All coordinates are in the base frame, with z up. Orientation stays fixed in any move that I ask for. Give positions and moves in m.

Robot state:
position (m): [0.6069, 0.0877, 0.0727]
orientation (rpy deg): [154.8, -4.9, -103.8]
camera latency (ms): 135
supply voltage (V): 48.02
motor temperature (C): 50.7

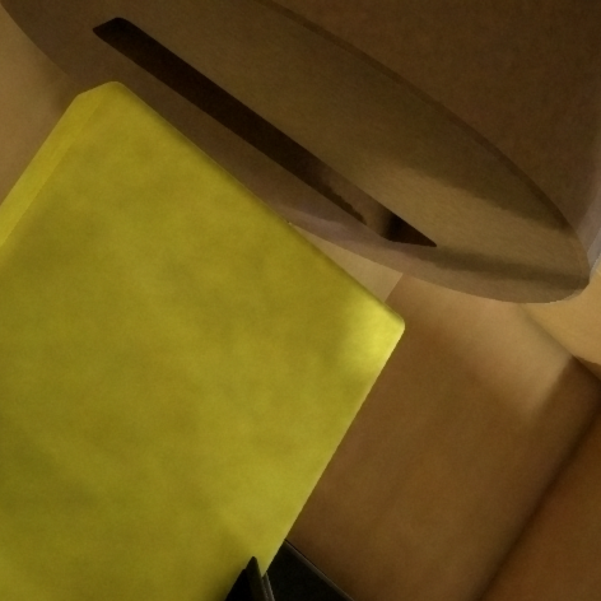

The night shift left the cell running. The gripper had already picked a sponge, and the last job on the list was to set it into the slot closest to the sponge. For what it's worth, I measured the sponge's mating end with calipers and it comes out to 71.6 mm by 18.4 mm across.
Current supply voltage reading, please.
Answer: 48.02 V
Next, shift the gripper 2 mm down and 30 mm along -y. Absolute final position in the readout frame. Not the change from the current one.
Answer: [0.6069, 0.0577, 0.0707]
